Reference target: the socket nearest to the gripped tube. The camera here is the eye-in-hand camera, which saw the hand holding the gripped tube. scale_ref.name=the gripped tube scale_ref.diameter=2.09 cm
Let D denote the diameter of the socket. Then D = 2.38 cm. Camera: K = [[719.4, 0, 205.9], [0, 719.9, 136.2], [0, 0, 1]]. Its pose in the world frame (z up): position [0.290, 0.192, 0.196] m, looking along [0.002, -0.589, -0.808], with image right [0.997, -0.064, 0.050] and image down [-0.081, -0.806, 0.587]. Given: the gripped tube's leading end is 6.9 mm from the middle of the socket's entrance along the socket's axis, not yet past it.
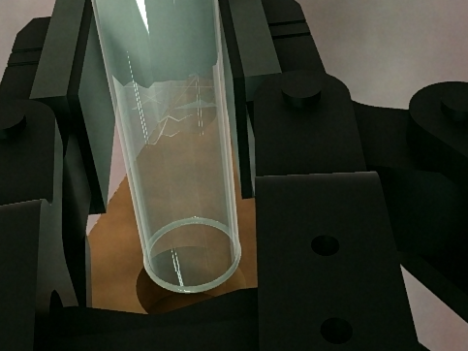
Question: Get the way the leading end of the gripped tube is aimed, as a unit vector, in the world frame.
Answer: [0.03, -1.00, -0.02]

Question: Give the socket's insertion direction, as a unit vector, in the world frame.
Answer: [-0.09, -1.00, 0.00]

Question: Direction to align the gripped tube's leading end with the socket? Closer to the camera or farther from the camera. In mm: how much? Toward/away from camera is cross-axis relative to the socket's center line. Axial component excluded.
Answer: Closer, 1.9 mm

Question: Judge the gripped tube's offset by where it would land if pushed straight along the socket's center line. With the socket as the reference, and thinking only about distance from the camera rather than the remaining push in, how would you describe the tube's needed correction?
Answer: Closer to the camera

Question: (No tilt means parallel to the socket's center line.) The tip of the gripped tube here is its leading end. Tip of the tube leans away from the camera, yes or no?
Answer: Yes

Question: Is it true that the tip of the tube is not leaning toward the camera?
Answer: Yes

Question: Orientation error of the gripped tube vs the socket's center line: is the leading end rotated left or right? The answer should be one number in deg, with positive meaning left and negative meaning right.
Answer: -6

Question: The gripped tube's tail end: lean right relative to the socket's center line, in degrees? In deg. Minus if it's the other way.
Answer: -6

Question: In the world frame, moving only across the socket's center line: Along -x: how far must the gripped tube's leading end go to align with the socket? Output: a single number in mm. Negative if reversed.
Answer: 0.3

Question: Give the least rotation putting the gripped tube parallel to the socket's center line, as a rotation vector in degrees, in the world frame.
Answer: [-1, 0, -7]

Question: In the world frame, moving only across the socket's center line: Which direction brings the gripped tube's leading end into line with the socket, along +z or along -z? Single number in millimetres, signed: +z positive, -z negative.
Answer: 1.9
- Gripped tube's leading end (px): (192, 256)
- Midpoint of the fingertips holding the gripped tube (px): (163, 44)
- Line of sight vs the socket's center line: 42 deg
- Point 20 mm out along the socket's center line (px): (192, 216)
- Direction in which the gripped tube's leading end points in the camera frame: [0.09, 0.79, 0.61]
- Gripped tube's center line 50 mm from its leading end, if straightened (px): (196, 49)
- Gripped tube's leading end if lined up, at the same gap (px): (191, 262)
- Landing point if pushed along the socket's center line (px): (192, 278)
